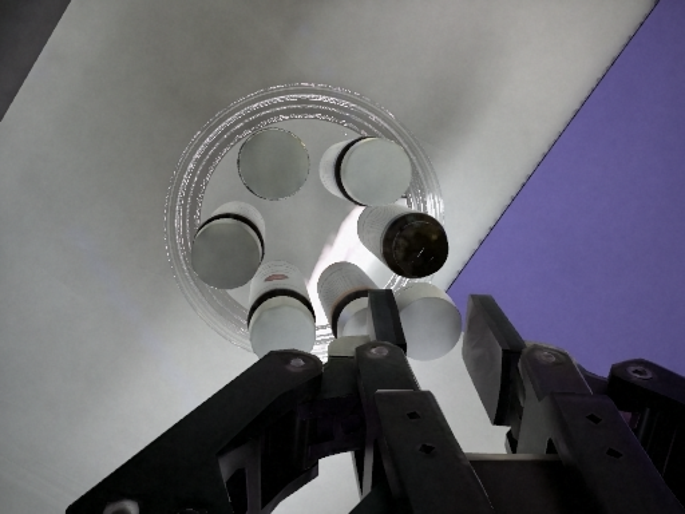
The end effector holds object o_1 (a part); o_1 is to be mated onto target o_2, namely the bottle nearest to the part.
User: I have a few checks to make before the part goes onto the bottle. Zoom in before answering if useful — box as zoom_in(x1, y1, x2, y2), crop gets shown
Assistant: zoom_in(320, 150, 560, 390)
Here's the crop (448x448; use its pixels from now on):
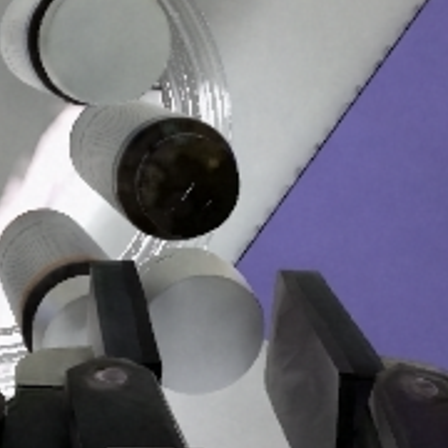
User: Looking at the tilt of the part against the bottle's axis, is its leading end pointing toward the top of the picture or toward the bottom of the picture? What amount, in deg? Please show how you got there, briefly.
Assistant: Leading end at (181,303)
10 mm back along its center line: (196,327)
If it were straight, that would be at (197,319)
The difference has a component of 8.0 px toward the bottom of the picture
At about 5.98 px/mm, that's 8.0 / 5.98 = 1.3 mm
Its rear end leans asin(1.3 / 10) = 7° that way, so its leading end points toward the top of the picture
Answer: 7° up
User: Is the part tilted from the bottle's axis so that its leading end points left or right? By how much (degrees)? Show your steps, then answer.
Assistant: Leading end at (181,303)
10 mm back along its center line: (196,327)
If it were straight, that would be at (197,319)
The difference has a component of 1.3 px left
At about 5.98 px/mm, that's 1.3 / 5.98 = 0.2 mm
Its rear end leans asin(0.2 / 10) = 1° that way, so its leading end points right
Answer: 1° right
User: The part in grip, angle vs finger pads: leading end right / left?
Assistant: left
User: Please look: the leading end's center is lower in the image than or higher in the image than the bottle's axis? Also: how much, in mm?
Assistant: 17.9 mm lower
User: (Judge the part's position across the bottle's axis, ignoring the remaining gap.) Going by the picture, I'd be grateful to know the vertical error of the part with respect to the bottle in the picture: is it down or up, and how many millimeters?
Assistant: Down, 17.9 mm
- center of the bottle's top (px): (191,187)
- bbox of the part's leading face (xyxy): [122, 246, 239, 357]
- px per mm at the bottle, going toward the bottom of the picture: 5.5
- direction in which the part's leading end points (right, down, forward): [-0.11, -0.30, 0.95]
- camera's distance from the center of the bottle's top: 19.0 cm
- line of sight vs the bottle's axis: 18°
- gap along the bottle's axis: 12.5 mm
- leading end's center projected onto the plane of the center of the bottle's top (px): (163,285)
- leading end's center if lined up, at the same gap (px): (211,198)
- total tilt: 8°
